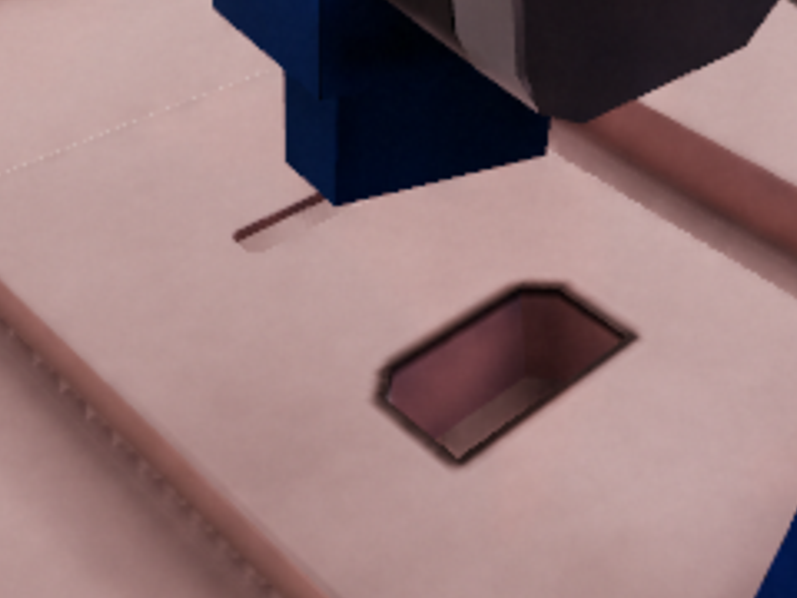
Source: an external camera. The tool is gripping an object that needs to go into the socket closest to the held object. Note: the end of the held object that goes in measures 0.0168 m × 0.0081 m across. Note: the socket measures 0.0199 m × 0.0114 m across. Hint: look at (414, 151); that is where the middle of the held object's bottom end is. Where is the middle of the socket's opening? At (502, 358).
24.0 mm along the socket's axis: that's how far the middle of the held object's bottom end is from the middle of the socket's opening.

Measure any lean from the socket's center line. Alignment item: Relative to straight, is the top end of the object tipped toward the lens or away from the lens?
The top end is tipped 5° away from the lens.
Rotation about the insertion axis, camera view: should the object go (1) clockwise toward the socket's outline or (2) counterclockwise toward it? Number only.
2
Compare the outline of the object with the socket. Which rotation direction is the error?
Clockwise
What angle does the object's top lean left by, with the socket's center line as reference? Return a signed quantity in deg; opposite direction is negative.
-9
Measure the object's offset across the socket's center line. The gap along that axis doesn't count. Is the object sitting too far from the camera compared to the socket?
No
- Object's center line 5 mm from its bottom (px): (419, 81)
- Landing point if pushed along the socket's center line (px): (442, 398)
